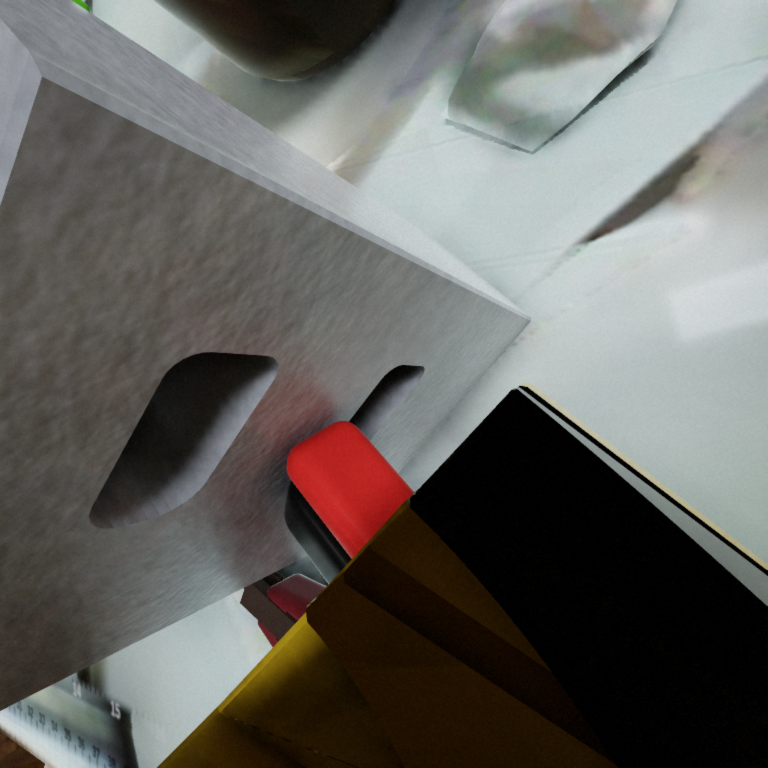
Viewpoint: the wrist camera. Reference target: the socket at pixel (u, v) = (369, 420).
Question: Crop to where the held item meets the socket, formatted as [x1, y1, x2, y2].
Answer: [120, 290, 540, 710]
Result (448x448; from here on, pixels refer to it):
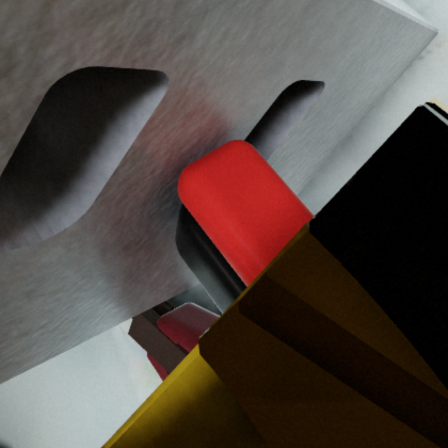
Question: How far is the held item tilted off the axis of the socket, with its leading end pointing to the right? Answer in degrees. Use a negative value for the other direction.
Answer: 0
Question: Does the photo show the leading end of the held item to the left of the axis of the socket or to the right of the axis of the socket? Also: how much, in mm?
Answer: 10.3 mm left
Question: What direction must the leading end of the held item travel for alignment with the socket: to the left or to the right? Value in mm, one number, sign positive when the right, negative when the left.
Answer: 10.3
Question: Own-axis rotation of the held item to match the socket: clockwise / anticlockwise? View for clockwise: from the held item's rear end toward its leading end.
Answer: Clockwise
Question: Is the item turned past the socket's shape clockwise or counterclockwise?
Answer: counterclockwise
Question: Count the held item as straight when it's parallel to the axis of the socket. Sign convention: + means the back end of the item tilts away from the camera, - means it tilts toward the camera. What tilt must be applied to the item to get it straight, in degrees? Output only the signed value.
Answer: -2
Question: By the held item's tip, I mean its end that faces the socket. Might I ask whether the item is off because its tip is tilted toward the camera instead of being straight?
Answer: Yes
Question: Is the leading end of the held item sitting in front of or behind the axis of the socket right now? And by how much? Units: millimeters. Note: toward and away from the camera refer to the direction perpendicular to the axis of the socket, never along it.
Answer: 3.9 mm in front
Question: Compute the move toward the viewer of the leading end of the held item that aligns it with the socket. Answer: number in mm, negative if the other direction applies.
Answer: -3.9
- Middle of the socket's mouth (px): [266, 139]
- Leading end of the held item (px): [199, 186]
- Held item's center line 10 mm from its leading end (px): [250, 249]
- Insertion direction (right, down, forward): [-0.64, -0.67, 0.37]
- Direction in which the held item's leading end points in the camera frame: [-0.65, -0.68, 0.35]
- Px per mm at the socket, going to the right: 7.4
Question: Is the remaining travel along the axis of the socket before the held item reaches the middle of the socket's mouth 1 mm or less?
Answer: Yes
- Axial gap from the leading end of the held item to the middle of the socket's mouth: 0.5 mm
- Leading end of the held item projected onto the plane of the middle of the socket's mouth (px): [197, 183]
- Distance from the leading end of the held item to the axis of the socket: 11.0 mm
